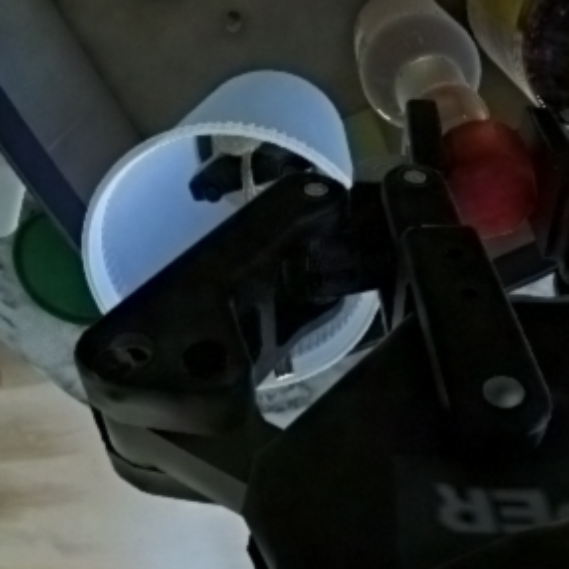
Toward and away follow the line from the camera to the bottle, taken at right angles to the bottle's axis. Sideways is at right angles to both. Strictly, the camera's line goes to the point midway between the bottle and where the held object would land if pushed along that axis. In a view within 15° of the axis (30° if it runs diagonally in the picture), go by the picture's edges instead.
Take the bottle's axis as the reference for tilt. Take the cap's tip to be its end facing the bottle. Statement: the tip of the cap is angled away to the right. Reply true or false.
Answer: true

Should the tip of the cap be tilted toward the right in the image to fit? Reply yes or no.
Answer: no

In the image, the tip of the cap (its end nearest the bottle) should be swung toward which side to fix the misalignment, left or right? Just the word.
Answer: left

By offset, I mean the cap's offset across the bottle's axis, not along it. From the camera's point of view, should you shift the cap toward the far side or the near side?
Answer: The far side

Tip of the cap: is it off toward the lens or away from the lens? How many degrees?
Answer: Toward the lens, 11°

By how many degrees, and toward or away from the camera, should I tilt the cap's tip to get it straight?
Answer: 11 degrees, away from the camera.

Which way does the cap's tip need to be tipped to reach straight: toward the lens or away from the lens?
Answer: Away from the lens, by 11°.
